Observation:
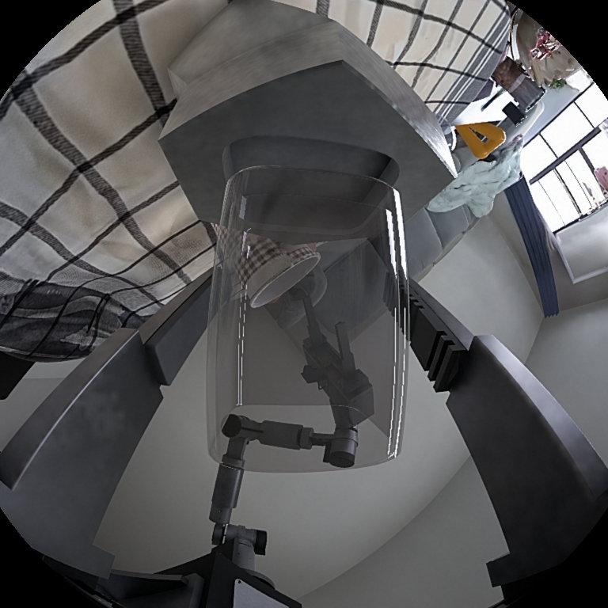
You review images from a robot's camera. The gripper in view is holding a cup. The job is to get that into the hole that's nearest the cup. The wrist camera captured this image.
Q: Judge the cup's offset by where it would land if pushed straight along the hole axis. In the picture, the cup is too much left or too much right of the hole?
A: Too much right
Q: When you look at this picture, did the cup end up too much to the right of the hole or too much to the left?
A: right
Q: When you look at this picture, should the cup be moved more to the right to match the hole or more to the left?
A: left
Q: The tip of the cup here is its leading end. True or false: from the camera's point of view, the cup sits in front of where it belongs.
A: True
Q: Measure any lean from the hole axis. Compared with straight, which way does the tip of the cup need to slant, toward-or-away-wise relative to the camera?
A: Away from the camera
